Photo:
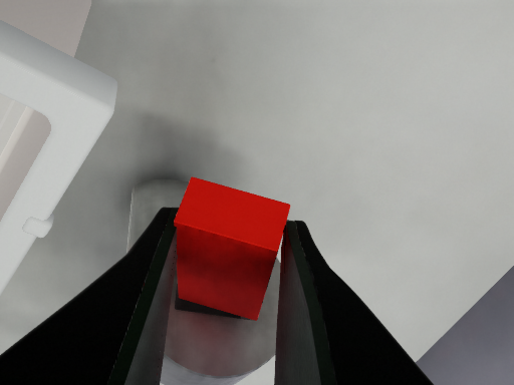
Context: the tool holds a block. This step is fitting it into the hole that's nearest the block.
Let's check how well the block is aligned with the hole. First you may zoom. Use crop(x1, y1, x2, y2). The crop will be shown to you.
crop(140, 155, 370, 385)
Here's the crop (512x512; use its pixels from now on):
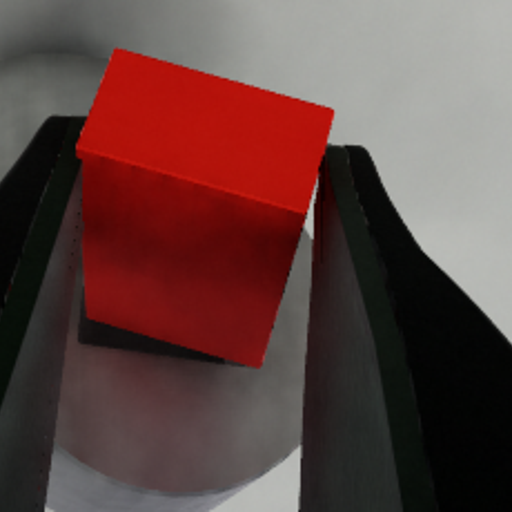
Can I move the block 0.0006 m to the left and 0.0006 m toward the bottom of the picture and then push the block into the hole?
No. That move goes the wrong way. Tilt the block's tail end 15 deg to the right, pivoting on its leading end. Turn it 14 deg anticlockwise, as seen from its tail end. Move the block 0.0006 m to the left and 0.0006 m toward the top of the picture. Then push it straight in.
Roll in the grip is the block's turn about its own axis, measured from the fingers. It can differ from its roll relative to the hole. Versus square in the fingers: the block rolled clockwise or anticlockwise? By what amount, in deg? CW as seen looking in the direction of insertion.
Clockwise, 12 deg
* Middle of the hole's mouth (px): (172, 306)
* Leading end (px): (186, 300)
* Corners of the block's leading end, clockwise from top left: (115, 233), (284, 282), (260, 370), (85, 318)
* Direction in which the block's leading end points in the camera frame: [-0.09, 0.50, 0.86]
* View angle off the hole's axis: 26 deg
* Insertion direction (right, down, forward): [-0.35, 0.48, 0.80]
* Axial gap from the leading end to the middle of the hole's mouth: 0.0045 m
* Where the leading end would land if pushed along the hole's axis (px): (176, 311)
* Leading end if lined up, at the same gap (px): (182, 295)
